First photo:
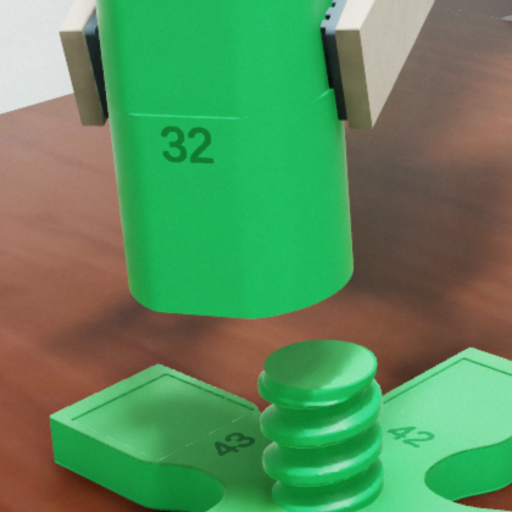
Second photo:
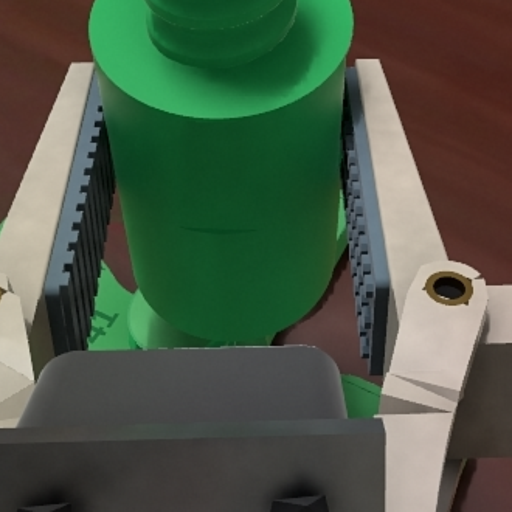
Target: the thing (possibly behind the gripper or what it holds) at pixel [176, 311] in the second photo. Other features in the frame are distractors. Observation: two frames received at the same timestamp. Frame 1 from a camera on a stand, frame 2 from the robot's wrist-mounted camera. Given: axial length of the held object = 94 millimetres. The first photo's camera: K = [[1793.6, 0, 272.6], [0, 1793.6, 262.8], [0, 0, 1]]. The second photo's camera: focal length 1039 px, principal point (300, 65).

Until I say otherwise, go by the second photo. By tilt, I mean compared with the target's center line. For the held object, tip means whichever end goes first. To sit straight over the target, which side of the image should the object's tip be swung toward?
Right
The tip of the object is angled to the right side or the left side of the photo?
It is angled to the left side.
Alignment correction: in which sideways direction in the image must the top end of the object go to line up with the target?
Left
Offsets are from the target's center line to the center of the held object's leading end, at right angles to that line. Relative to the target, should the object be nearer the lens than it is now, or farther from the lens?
Nearer
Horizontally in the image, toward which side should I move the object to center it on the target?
The left.
